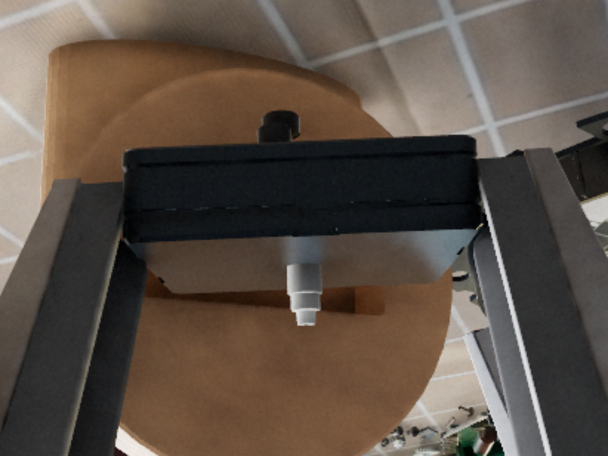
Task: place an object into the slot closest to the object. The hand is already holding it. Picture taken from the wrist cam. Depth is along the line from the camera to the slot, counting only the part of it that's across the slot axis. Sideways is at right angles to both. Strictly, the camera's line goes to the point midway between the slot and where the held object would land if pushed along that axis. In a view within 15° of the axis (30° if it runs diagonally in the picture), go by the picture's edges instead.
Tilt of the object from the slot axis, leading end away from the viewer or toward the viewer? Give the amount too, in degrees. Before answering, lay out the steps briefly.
Leading end at [303, 253]
50 mm back along its center line: [301, 196]
If it were straight, that would be at [404, 196]
The difference has a component of 81.2 px toward the viewer
At about 5.57 px/mm, that's 81.2 / 5.57 = 14.6 mm
Its back end leans asin(14.6 / 50) = 17° that way, so its leading end points away from the viewer
Answer: 17° away

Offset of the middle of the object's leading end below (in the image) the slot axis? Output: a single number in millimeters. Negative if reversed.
1.5

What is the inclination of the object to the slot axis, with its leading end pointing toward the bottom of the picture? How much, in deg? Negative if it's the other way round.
10

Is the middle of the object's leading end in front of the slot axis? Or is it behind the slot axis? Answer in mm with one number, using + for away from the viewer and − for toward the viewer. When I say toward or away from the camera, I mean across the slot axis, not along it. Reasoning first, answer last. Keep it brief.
Leading end at [303, 253], slot at [265, 267]
Gap along the axis ≈ 17.6 mm
Pushed straight in, it lands at [277, 268]
Its miss has a component of 9.6 px away from the viewer
Scale that way ≈ 4.16 px/mm
Offset = 9.6 / 4.16 = 2.3 mm
Answer: 2.3

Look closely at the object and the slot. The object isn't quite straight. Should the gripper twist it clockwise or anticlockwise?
clockwise

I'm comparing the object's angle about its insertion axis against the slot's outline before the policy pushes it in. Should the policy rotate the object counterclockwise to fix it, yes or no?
No.
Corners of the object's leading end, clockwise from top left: [171, 224], [431, 213], [436, 283], [172, 294]
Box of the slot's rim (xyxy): [132, 215, 385, 316]
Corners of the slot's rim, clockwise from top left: [137, 215], [385, 241], [384, 316], [132, 296]
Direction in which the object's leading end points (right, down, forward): [0.00, 0.20, 0.98]
